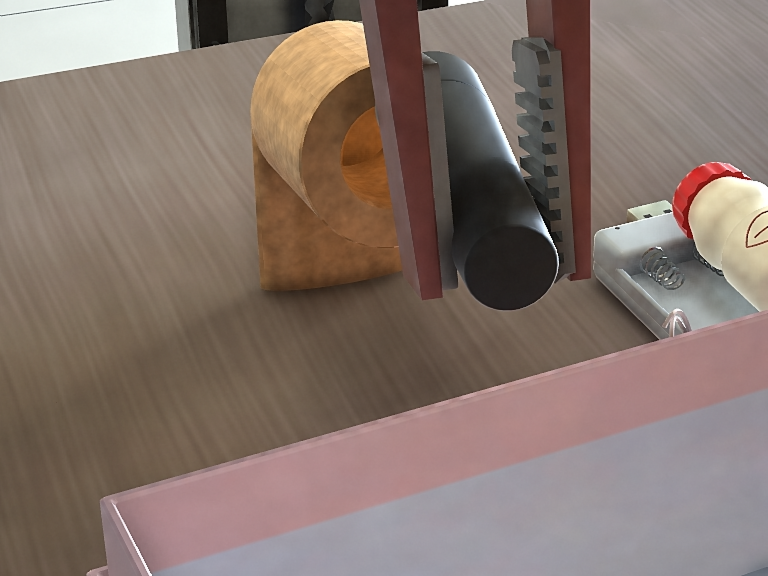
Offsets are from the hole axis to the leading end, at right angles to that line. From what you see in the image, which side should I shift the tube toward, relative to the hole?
The left
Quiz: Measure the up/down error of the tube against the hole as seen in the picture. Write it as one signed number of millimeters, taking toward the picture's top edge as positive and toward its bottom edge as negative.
+14 mm
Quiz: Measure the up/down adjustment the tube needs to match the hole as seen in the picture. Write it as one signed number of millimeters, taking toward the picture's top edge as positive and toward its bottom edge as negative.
-14 mm
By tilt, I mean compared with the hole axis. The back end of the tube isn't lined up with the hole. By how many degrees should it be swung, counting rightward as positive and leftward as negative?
+8°
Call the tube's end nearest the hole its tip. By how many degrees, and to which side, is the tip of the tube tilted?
8° to the right
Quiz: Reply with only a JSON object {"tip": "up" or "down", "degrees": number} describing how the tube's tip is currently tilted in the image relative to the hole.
{"tip": "up", "degrees": 7}
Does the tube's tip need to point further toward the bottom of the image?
Yes
